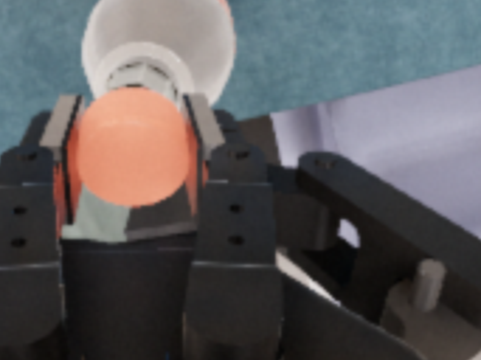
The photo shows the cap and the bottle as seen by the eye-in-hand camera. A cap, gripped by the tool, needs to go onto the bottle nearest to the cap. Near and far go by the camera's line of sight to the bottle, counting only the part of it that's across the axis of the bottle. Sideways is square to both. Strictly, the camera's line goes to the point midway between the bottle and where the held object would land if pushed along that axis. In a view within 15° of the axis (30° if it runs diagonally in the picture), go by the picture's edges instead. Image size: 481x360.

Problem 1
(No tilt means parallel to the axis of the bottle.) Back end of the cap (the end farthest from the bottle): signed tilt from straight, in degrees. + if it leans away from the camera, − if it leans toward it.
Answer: 8°
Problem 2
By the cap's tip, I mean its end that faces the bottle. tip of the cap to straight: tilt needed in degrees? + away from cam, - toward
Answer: +8°
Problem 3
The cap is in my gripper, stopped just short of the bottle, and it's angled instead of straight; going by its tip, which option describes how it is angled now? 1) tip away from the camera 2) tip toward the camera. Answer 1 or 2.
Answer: 2
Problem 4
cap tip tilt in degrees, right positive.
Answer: -12
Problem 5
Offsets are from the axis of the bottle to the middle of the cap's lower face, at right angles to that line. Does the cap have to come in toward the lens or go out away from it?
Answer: in
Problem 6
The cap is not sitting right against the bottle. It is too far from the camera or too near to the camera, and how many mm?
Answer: Too far from the camera, by 1.5 mm.
